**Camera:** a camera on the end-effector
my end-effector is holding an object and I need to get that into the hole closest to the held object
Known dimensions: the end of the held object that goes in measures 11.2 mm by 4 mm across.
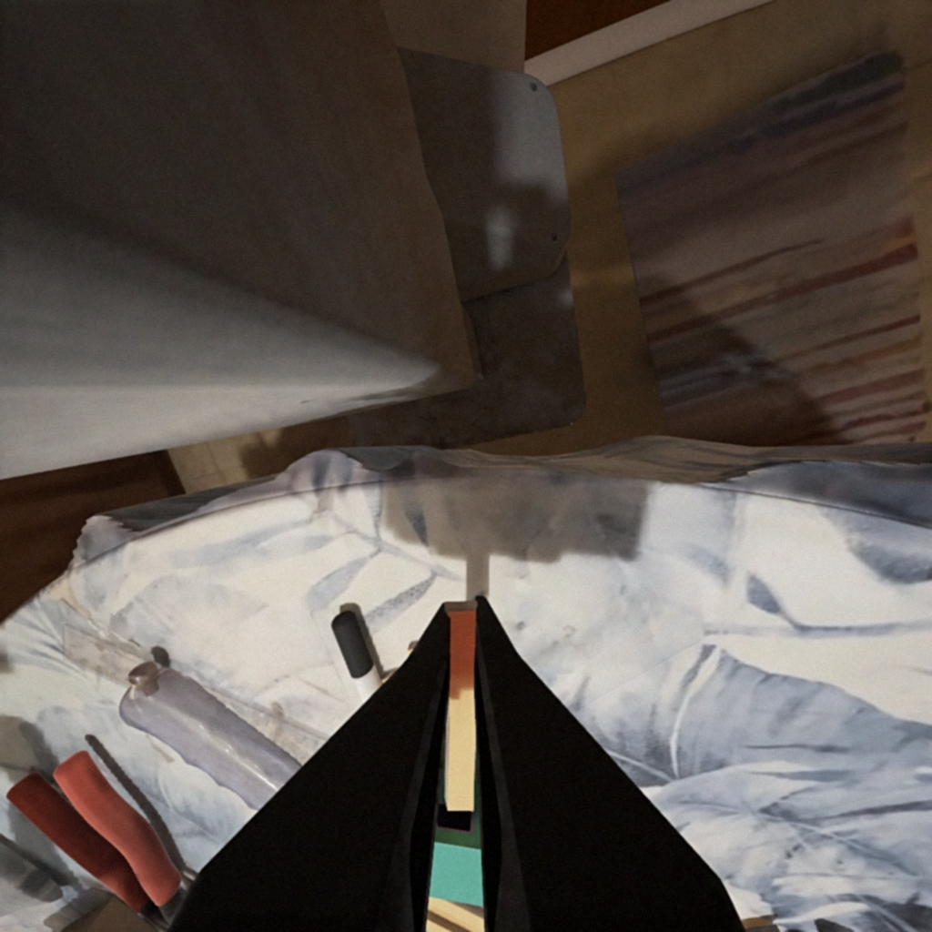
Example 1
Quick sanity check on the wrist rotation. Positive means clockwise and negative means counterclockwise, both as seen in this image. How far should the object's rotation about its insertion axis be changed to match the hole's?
6°
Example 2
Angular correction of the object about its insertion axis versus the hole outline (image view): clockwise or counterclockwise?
clockwise
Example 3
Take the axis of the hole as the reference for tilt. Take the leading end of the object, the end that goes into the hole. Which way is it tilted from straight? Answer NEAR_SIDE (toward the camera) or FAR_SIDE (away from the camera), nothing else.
FAR_SIDE
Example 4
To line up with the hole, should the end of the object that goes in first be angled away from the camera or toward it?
toward
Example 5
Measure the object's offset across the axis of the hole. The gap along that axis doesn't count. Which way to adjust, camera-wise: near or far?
Near.
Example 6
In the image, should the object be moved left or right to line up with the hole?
Left
